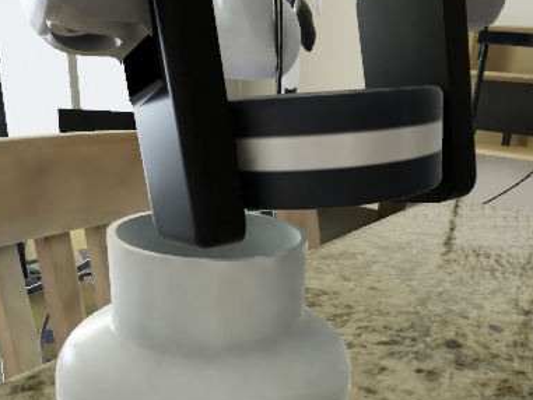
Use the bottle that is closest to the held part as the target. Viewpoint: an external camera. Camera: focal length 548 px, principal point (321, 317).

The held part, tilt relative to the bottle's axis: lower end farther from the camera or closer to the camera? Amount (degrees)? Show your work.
If it were straight, the held part would be seen about 80° from end-on
It's seen about 80° from end-on
Its top leans 80 - 80 = 0°
=> 0°

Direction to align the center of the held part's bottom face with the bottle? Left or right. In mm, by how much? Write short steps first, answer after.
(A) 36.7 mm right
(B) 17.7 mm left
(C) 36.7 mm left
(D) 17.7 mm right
Lower end at (320, 185), bottle at (211, 230)
Gap along the axis ≈ 7.5 mm
Pushed straight on, it lands at (317, 228)
Its miss has a component of 106.1 px right
Scale that way ≈ 5.98 px/mm
Offset = 106.1 / 5.98 = 17.7 mm
=> B

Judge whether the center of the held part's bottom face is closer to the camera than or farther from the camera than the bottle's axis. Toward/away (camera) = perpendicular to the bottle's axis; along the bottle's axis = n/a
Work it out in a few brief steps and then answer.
Lower end at (320, 185), bottle at (211, 230)
Gap along the axis ≈ 7.5 mm
Pushed straight on, it lands at (317, 228)
Its miss has a component of 8.3 px farther from the camera
Scale that way ≈ 1.53 px/mm
Offset = 8.3 / 1.53 = 5.4 mm
=> Farther

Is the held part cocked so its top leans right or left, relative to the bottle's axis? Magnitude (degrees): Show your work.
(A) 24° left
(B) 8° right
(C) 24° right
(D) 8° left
Lower end at (320, 185)
10 mm back along its center line: (317, 122)
If it were straight, that would be at (325, 122)
The difference has a component of 8.6 px left
At about 6.16 px/mm, that's 8.6 / 6.16 = 1.4 mm
Its top leans asin(1.4 / 10) = 8° that way, so its lower end points right
=> D

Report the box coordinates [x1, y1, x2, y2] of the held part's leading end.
[201, 167, 441, 211]

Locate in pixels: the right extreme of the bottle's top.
(308, 236)

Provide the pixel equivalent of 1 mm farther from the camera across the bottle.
1.7

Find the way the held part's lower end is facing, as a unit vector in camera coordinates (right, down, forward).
[0.06, 0.92, 0.39]

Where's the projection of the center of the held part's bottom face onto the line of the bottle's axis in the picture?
(211, 183)
